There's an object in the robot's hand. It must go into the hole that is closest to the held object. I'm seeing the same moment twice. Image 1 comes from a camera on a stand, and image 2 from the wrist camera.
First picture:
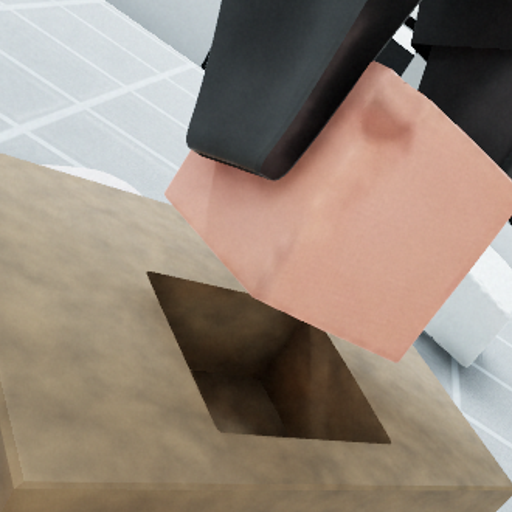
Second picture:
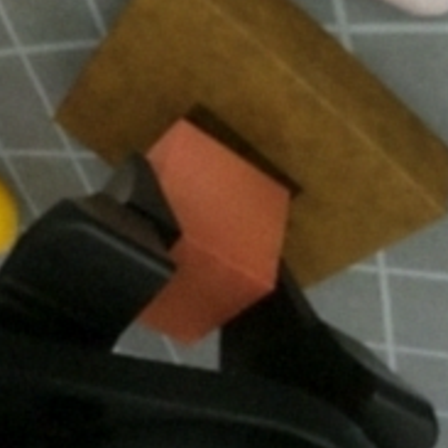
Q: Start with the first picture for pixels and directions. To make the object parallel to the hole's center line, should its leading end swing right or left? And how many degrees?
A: 0°

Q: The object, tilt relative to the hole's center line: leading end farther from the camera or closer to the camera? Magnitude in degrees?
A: Closer, 14°
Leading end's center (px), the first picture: [282, 281]
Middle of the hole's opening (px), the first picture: [272, 358]
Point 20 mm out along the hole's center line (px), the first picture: [334, 271]
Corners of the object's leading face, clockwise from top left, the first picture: [159, 193], [303, 270], [403, 368], [251, 298]
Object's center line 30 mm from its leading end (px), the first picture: [387, 131]
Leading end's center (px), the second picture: [198, 190]
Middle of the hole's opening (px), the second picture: [217, 176]
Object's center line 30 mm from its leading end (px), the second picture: [178, 275]
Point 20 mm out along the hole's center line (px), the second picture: [189, 224]
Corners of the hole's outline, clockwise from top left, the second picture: [198, 100], [305, 190], [232, 240], [137, 164]
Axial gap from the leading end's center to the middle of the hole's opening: 12.7 mm
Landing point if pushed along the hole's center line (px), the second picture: [215, 160]
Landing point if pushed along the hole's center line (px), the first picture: [245, 336]

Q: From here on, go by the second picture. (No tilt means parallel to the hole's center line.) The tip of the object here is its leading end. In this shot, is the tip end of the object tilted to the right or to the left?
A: It's tilted to the left.
